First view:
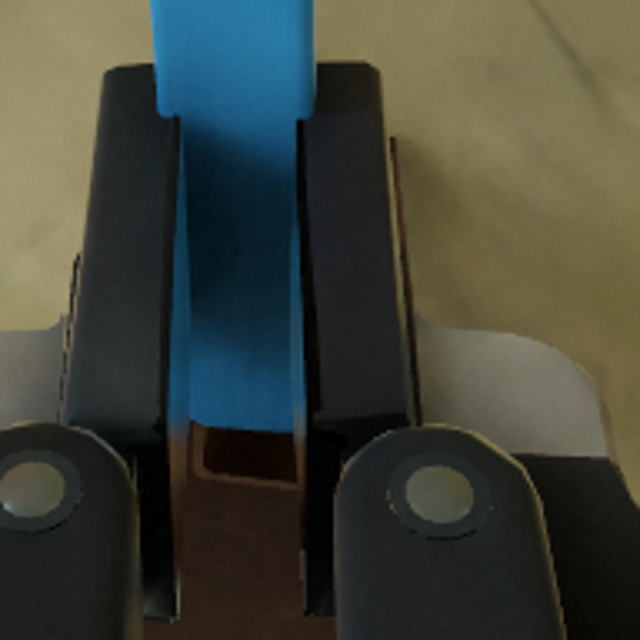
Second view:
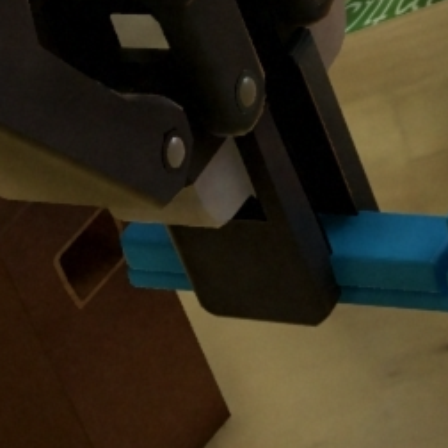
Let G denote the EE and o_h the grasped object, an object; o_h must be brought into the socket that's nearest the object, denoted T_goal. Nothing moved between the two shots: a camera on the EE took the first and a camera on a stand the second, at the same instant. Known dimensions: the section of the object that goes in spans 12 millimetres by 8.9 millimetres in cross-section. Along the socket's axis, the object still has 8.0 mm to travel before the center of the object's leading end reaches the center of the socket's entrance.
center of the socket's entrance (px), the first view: [270, 437]
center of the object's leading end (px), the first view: [253, 394]
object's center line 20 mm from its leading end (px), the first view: [246, 234]
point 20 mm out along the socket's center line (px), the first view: [309, 290]
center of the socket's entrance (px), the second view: [93, 255]
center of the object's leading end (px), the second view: [139, 242]
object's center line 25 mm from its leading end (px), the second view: [283, 252]
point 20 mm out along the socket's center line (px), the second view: [192, 280]
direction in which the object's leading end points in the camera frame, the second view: [-0.80, -0.06, 0.60]
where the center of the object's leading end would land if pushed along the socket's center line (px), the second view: [100, 232]
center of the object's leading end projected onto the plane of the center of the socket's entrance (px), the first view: [239, 450]
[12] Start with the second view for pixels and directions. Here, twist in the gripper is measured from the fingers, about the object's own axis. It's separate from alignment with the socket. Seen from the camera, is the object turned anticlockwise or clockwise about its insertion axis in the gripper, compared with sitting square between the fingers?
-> Clockwise
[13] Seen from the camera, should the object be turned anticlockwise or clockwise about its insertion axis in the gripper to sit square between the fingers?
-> Anticlockwise
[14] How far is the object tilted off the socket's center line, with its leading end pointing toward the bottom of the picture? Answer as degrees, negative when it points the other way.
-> +8
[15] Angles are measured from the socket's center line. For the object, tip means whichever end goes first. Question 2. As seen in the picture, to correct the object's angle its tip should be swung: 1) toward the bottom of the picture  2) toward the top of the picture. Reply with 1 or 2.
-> 2
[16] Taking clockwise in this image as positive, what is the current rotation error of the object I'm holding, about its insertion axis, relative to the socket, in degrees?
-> +6°
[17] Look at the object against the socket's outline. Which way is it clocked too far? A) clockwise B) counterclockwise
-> A
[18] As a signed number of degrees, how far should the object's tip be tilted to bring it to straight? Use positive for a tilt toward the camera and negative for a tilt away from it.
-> -7°
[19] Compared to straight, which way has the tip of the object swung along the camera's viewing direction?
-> Toward the camera
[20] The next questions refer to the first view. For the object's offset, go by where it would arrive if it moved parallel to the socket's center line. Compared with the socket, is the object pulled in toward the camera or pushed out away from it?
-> Pulled in
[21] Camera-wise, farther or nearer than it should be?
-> Nearer
